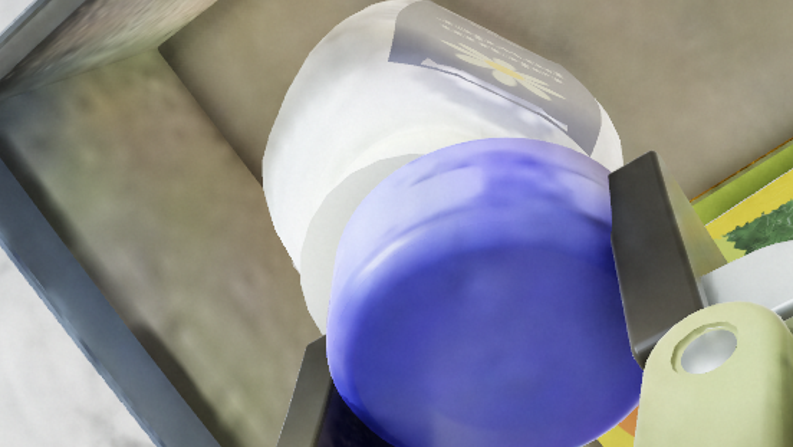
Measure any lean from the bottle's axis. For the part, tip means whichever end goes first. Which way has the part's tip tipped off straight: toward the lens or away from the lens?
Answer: Toward the lens, by 17°.
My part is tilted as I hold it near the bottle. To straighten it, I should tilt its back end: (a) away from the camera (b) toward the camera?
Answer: b
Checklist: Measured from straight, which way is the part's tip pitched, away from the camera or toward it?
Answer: The tip is pitched 17° toward the camera.
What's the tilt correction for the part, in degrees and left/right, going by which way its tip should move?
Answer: 8° right
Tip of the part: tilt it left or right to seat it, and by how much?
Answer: Right by 8°
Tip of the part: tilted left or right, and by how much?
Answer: Left by 8°
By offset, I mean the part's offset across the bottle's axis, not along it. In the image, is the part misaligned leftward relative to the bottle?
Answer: No
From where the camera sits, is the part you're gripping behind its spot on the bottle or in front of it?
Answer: In front
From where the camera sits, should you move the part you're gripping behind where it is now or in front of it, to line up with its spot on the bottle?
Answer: Behind
